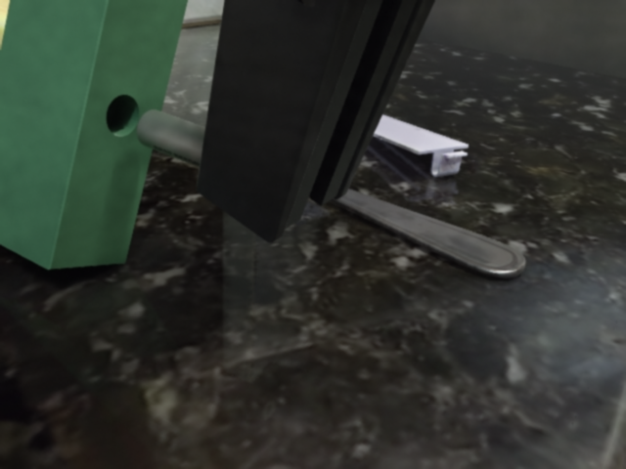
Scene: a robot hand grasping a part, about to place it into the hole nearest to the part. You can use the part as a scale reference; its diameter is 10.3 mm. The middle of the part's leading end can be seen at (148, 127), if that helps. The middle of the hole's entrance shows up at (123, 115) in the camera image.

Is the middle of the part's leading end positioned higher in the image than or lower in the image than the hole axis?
Lower
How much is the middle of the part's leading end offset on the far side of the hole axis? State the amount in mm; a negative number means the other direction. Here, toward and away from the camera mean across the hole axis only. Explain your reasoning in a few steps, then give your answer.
Leading end at (148, 127), hole at (123, 115)
Gap along the axis ≈ 5.0 mm
Pushed straight in, it lands at (135, 123)
Its miss has a component of 14.0 px farther from the camera
Scale that way ≈ 2.81 px/mm
Offset = 14.0 / 2.81 = 5.0 mm
Answer: 5.0
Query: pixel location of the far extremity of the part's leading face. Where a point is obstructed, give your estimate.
(161, 131)
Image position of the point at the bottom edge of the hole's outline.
(117, 136)
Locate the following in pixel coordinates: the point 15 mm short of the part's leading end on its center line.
(191, 143)
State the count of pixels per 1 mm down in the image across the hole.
3.7
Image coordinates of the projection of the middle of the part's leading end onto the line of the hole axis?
(136, 120)
